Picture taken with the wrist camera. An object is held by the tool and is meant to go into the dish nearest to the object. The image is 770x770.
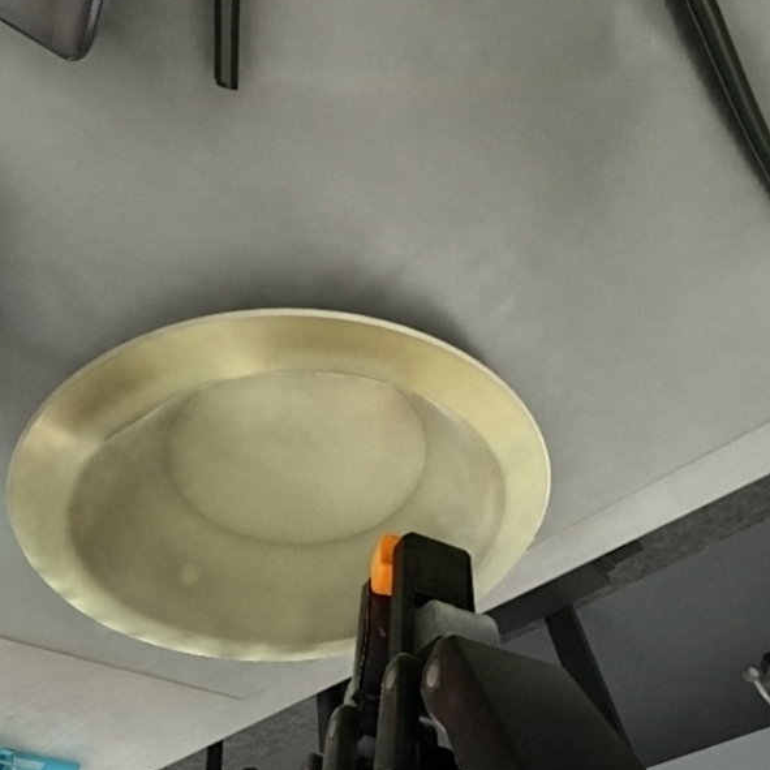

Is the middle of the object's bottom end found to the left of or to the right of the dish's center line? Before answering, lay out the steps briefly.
Leading end at [408, 550], dish at [308, 544]
Gap along the axis ≈ 12.7 mm
Pushed straight in, it lands at [402, 518]
Its miss has a component of 95.8 px to the right
Scale that way ≈ 3.19 px/mm
Offset = 95.8 / 3.19 = 30.0 mm
Answer: Right
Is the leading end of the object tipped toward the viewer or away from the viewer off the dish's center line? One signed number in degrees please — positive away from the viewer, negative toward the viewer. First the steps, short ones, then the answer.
If it were straight, the object would be seen about 54° from end-on
It's seen about 55° from end-on
Its rear end leans 55 - 54 = 1° away from the viewer, so its leading end points toward the viewer
Answer: -1
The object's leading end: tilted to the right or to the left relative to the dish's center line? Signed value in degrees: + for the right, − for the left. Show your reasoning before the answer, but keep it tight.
Leading end at [408, 550]
10 mm back along its center line: [412, 579]
If it were straight, that would be at [414, 578]
The difference has a component of 1.5 px to the left
At about 3.47 px/mm, that's 1.5 / 3.47 = 0.4 mm
Its rear end leans asin(0.4 / 10) = 2° that way, so its leading end points to the right
Answer: 2
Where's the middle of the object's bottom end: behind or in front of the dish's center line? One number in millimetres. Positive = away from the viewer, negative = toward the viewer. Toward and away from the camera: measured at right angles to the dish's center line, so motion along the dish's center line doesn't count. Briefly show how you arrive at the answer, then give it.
Leading end at [408, 550], dish at [308, 544]
Gap along the axis ≈ 12.7 mm
Pushed straight in, it lands at [402, 518]
Its miss has a component of 14.7 px toward the viewer
Scale that way ≈ 1.98 px/mm
Offset = 14.7 / 1.98 = 7.4 mm
Answer: -7.4
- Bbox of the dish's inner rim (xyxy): [74, 372, 507, 643]
